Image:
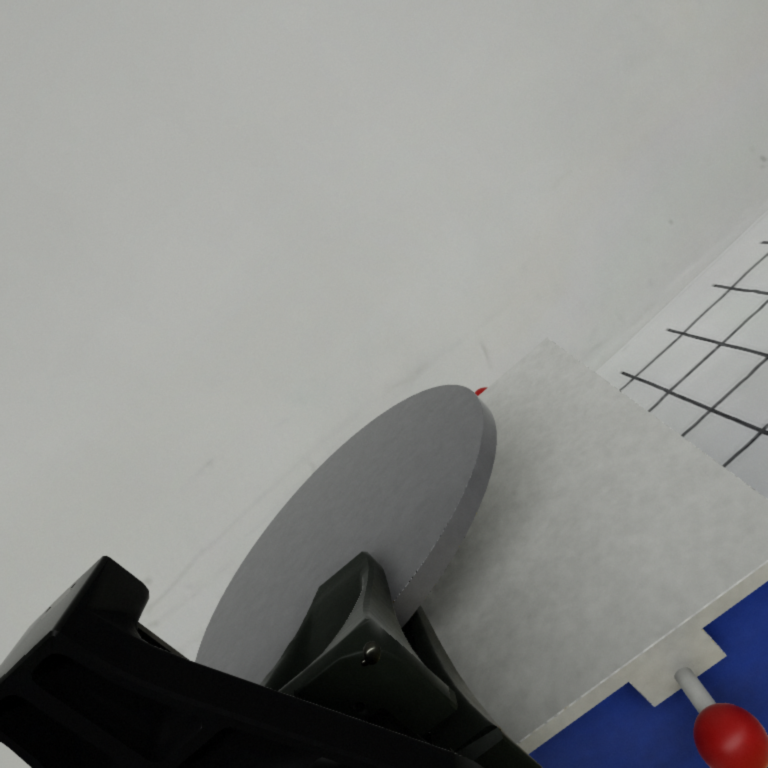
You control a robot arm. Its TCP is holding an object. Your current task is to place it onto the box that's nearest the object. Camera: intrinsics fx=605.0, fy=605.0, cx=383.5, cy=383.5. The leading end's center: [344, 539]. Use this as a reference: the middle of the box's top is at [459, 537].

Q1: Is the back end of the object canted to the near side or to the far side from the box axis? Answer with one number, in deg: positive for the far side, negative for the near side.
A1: 4
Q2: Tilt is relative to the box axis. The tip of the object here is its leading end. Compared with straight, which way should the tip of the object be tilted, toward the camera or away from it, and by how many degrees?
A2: Away from the camera, 4°
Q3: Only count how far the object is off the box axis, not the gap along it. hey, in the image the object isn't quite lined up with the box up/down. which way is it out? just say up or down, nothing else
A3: down
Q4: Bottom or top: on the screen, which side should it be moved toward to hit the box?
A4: top
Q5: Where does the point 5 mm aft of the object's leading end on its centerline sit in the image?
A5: [335, 531]
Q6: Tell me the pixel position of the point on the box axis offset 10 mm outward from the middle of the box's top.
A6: [444, 522]
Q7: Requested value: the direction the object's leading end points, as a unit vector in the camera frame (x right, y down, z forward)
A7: [0.69, 0.68, 0.24]
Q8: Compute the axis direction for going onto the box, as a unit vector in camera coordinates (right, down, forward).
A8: [0.66, 0.68, 0.31]
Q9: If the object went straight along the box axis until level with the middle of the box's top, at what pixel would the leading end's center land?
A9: [409, 596]
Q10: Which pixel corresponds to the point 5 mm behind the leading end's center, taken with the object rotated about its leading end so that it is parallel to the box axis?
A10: [335, 531]
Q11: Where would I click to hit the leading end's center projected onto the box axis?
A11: [398, 478]
